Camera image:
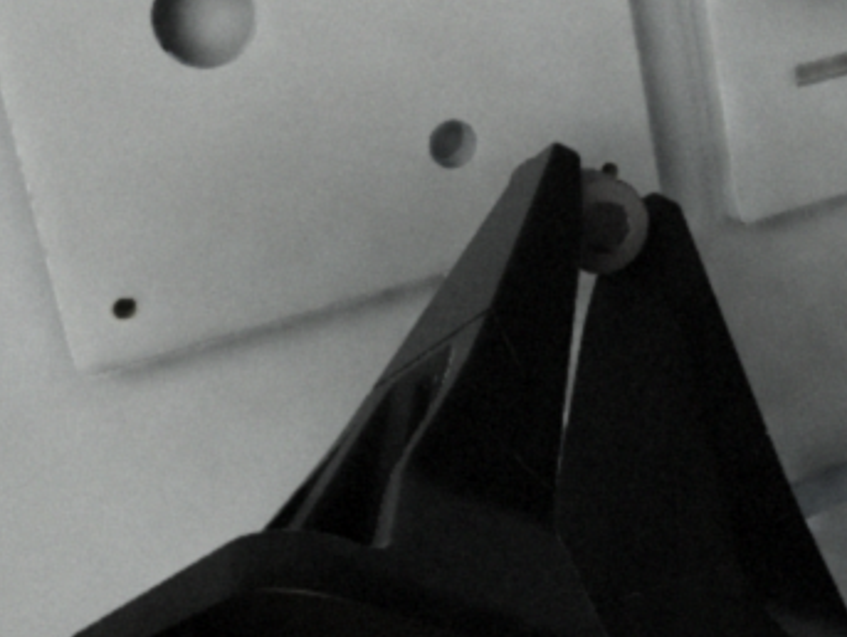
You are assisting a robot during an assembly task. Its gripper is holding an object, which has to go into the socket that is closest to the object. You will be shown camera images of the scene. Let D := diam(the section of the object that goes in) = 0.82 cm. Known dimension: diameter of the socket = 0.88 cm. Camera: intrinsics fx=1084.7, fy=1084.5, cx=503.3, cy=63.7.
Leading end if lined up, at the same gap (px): (507, 179)
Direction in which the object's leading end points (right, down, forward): [-0.32, -0.11, 0.94]
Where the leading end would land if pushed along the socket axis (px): (475, 147)
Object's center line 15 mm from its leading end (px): (569, 205)
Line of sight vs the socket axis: 19 deg

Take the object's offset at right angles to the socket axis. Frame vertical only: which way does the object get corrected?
Toward the top

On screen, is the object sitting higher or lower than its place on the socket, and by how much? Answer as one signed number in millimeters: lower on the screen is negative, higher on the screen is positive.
-1 mm
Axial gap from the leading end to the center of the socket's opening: 31 mm
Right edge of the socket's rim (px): (477, 142)
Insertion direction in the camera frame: [-0.31, -0.11, 0.95]
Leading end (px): (533, 183)
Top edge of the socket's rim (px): (453, 120)
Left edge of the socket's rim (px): (429, 145)
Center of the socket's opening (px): (453, 144)
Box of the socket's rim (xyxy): [429, 120, 477, 168]

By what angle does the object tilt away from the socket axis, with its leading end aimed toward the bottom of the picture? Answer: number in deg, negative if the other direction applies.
0
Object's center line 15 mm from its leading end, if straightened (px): (568, 205)
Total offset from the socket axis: 4 mm
